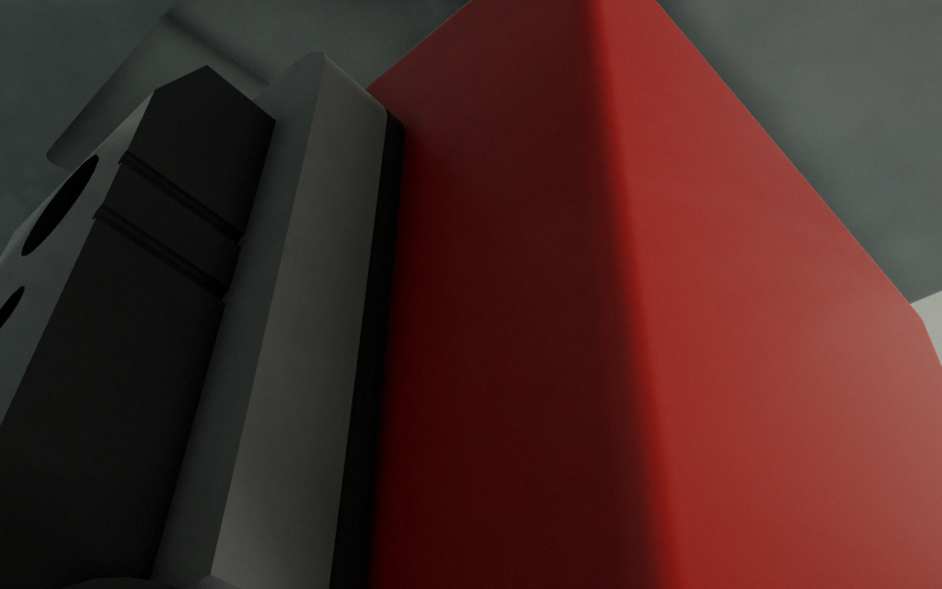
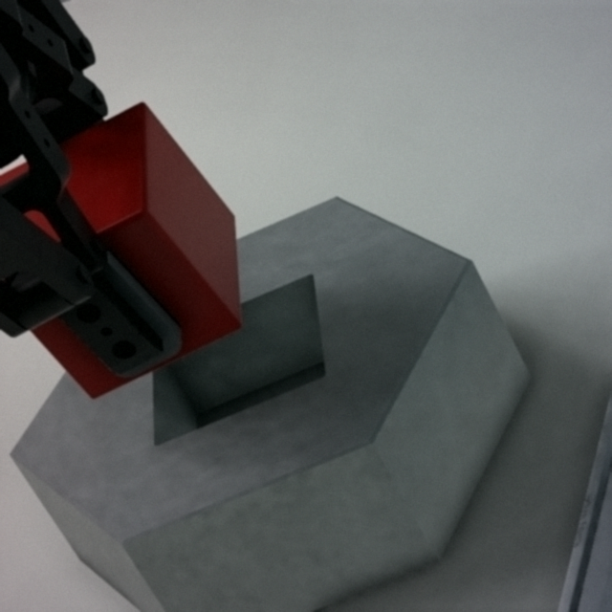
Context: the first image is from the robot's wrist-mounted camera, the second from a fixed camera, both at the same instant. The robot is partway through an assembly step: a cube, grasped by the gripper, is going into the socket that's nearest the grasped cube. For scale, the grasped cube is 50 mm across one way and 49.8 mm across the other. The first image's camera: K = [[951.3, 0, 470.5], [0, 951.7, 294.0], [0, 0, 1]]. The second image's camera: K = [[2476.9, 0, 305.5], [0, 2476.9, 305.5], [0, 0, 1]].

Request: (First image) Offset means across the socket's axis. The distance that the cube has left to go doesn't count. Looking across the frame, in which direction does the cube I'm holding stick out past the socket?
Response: To the right.
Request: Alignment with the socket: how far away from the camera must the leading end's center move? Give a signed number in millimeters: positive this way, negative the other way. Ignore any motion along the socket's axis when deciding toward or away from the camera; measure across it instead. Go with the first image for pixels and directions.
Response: +4.3
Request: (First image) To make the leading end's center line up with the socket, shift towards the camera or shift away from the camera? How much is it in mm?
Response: Away, 4.3 mm
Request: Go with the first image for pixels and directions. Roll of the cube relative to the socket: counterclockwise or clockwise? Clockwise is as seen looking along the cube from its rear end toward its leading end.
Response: Clockwise
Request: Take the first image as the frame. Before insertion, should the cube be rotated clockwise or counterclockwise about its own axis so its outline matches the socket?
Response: Counterclockwise
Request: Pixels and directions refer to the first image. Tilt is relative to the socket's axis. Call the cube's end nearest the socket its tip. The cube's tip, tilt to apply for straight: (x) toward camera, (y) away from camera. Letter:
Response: x
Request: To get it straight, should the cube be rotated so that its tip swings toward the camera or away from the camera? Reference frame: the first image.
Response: Toward the camera
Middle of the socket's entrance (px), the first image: (394, 157)
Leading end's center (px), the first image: (530, 295)
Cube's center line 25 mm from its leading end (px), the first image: (536, 548)
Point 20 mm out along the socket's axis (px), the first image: (380, 315)
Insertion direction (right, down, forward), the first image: [0.02, -0.81, 0.58]
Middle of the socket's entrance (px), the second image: (235, 357)
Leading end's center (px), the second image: (165, 307)
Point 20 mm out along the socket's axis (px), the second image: (205, 305)
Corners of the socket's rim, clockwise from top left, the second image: (151, 341), (313, 272), (326, 376), (153, 447)
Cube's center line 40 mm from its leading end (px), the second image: (88, 216)
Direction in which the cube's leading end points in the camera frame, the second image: [0.50, 0.63, 0.59]
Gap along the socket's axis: 20.1 mm
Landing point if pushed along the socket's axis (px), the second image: (196, 359)
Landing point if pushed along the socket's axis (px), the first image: (527, 133)
